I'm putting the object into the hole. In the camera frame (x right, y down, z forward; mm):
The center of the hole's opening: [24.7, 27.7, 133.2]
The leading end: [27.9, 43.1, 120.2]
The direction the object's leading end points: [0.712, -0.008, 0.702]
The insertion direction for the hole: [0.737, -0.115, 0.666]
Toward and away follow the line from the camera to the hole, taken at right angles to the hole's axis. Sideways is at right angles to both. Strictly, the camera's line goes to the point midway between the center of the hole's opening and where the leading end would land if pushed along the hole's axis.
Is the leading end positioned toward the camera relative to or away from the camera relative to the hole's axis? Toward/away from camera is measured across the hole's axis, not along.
toward

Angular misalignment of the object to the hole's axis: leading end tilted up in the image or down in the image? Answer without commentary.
down

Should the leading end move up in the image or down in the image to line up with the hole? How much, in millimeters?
up, 19 mm

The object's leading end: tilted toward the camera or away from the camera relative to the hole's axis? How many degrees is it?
away, 5°
